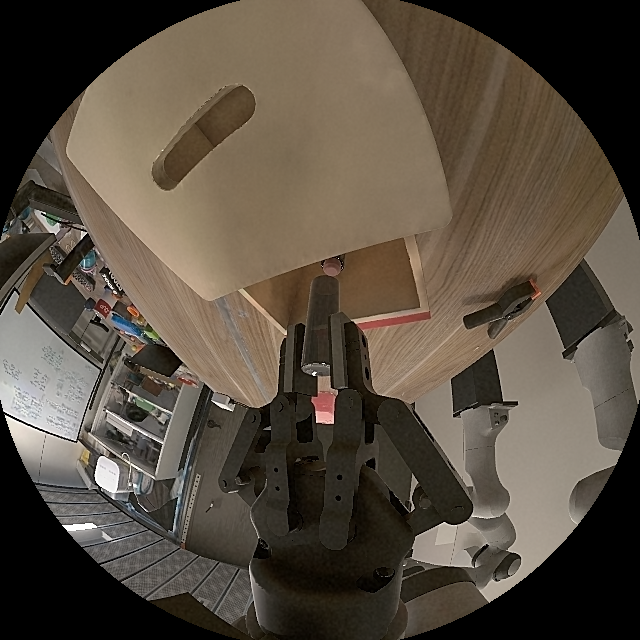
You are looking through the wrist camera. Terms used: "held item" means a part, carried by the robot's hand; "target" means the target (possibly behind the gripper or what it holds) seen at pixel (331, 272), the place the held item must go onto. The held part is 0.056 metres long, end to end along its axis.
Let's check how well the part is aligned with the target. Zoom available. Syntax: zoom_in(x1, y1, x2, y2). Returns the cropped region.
zoom_in(260, 250, 360, 350)
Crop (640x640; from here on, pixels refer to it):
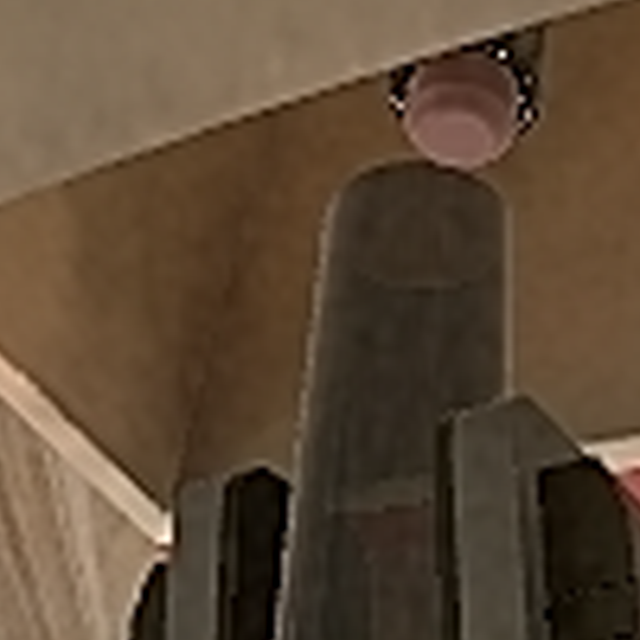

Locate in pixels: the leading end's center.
(419, 229)

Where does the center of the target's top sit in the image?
(456, 140)

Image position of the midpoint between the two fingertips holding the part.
(397, 557)

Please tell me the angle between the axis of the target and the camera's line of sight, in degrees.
43

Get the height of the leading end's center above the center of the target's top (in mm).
9.8

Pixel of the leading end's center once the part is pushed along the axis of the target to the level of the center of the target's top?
(432, 161)

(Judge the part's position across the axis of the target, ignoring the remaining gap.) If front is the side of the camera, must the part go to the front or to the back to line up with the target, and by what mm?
To the front, 3.5 mm.

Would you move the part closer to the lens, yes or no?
Yes

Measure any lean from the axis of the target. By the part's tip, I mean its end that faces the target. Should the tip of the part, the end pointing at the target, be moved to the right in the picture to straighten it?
Yes

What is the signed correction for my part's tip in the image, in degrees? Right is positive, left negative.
5°

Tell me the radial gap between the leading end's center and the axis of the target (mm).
4.0
